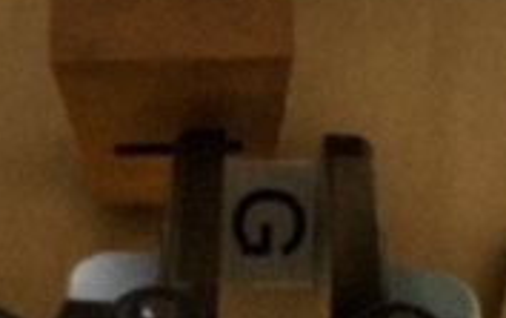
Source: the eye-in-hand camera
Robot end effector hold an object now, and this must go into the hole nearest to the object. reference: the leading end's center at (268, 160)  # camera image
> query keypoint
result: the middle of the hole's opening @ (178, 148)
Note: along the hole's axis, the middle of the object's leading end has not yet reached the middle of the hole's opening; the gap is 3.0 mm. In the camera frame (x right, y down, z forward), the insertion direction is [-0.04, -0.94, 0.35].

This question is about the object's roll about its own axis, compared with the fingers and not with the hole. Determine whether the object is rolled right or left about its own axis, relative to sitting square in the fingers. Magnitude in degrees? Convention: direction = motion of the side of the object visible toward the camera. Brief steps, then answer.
Across its leading end, its midline runs from (207, 158) to (327, 162)
Square in the fingers, that would run from (206, 158) to (329, 162)
So it's rolled about 9° right
=> right, 9°
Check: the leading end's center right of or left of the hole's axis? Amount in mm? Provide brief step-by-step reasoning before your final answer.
Leading end at (268, 160), hole at (178, 148)
Gap along the axis ≈ 3.0 mm
Pushed straight in, it lands at (267, 142)
Its miss has a component of 89.2 px right
Scale that way ≈ 6.35 px/mm
Offset = 89.2 / 6.35 = 14.0 mm
=> right, 14.0 mm
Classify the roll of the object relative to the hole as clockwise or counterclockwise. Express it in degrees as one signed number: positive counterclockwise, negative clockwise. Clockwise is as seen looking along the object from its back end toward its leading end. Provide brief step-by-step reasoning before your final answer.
Across its leading end, its midline runs from (207, 158) to (327, 162)
Matched to the hole, that would run from (206, 158) to (329, 162)
So it's rolled about 9° clockwise
=> -9
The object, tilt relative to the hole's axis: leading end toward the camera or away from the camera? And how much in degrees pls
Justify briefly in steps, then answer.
If it were straight, the object would be seen about 73° from end-on
It's seen about 88° from end-on
Its back end leans 88 - 73 = 15° away from the camera, so its leading end points toward the camera
=> toward, 15°
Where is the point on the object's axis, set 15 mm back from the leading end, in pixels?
(265, 257)
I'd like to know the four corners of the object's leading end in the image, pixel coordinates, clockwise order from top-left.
(205, 158), (210, 157), (331, 162), (323, 163)
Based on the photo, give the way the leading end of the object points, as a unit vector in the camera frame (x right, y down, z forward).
[0.03, -0.99, 0.10]
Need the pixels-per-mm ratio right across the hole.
6.3
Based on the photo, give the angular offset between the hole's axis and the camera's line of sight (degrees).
72°
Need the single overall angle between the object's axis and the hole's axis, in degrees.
15°
